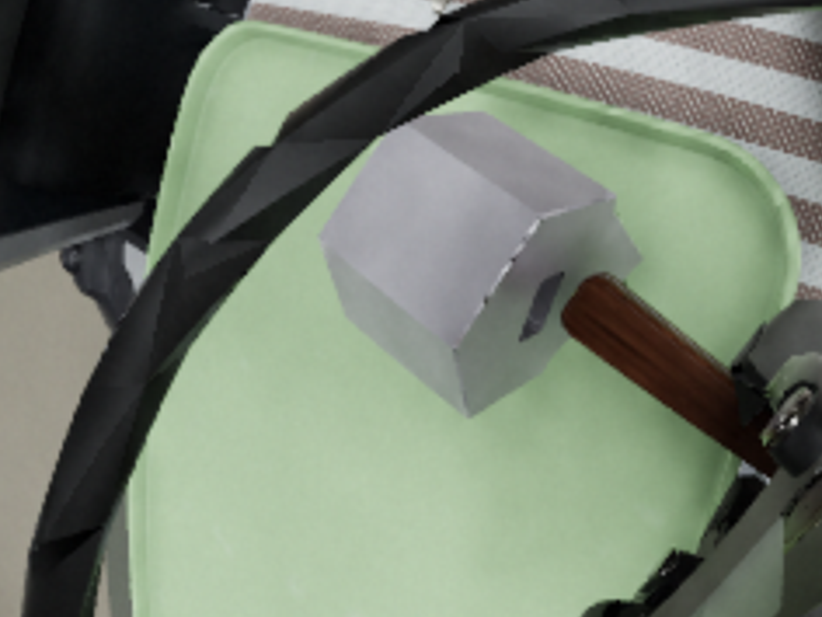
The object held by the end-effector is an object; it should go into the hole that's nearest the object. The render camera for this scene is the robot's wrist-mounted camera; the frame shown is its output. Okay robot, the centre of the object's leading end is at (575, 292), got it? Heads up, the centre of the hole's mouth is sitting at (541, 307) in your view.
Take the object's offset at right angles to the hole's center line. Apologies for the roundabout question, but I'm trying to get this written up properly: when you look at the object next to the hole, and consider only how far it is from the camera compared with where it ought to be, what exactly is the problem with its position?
It's too far from the camera
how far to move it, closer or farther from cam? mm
closer, 4.4 mm
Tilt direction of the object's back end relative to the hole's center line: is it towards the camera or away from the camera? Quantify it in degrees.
Away, 12°
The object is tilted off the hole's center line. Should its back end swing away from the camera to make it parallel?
No
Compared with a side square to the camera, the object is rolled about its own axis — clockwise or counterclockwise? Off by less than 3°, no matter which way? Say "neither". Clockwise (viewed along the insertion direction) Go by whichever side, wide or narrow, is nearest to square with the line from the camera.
Counterclockwise
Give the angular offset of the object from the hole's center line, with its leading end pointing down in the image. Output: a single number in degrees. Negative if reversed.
-3
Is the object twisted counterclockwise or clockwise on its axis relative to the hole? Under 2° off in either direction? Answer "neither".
Clockwise
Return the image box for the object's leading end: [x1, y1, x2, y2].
[554, 266, 596, 319]
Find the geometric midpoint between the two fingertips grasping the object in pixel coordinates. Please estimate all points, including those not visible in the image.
(807, 469)
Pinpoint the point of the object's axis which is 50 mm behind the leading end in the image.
(748, 423)
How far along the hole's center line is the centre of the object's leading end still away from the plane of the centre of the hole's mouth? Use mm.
3.4 mm
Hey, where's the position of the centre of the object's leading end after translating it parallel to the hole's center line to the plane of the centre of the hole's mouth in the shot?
(564, 285)
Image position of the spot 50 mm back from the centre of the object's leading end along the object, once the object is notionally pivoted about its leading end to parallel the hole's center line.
(758, 414)
